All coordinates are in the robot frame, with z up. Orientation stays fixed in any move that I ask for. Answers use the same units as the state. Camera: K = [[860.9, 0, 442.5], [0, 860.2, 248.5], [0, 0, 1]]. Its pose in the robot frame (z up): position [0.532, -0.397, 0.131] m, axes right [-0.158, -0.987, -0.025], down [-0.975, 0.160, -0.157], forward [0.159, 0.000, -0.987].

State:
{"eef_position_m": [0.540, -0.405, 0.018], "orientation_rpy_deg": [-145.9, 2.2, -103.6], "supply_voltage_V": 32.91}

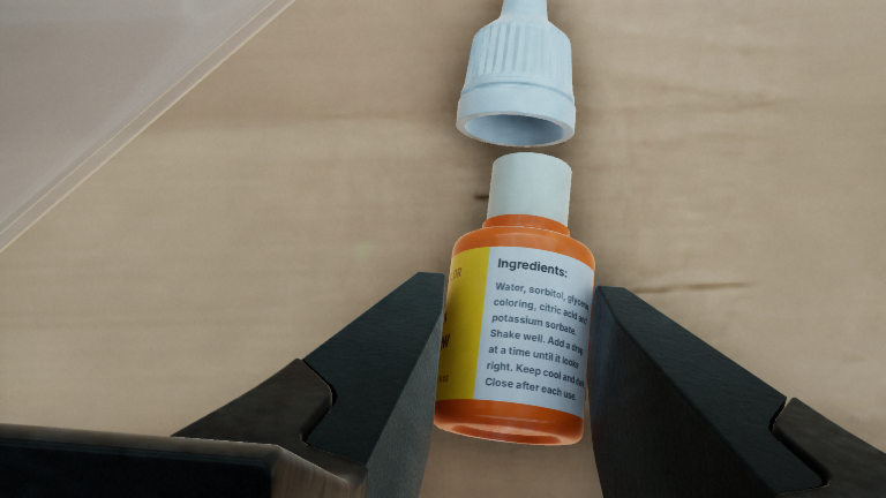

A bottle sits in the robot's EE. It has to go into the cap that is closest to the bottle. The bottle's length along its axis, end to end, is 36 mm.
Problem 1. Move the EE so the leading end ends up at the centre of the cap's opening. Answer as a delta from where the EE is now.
[0.008, 0.001, -0.006]
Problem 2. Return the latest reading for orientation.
[-145.9, 2.2, -103.6]
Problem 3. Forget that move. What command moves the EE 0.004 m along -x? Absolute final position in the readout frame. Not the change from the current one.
[0.536, -0.405, 0.018]
